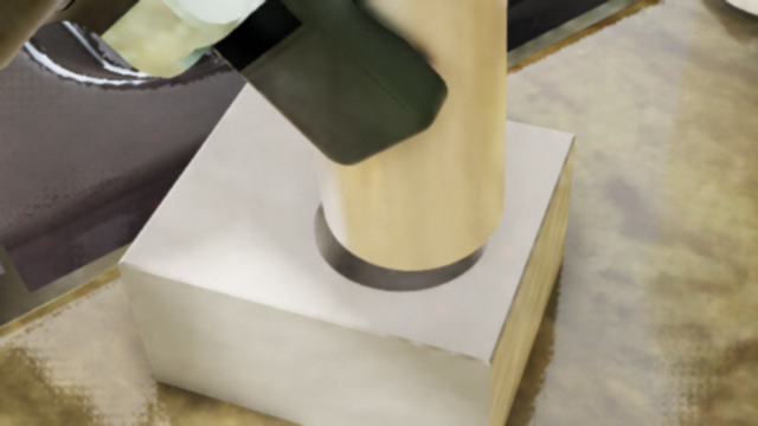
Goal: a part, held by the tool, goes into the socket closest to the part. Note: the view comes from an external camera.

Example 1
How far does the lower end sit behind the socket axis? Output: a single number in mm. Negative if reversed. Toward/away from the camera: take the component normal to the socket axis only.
-18.2
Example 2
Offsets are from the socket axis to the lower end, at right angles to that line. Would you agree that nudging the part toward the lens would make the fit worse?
Yes
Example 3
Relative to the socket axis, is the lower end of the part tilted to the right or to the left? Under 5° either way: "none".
none
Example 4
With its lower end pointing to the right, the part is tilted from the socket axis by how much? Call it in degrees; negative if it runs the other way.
1
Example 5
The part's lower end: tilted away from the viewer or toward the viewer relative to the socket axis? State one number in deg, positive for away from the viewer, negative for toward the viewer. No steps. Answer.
5
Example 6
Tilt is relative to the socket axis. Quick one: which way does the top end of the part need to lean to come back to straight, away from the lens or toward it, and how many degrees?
Away from the lens, 5°
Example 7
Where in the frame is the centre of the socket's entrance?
(402, 223)
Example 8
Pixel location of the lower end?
(413, 200)
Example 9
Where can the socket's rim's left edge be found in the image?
(313, 227)
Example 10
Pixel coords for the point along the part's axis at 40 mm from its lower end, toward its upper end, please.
(401, 22)
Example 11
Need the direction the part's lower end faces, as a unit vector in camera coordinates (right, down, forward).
[0.07, 0.63, 0.77]
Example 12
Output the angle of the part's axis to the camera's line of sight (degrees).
40°
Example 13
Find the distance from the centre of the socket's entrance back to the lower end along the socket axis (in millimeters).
24.7 mm
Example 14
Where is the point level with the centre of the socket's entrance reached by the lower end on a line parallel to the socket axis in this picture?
(416, 292)
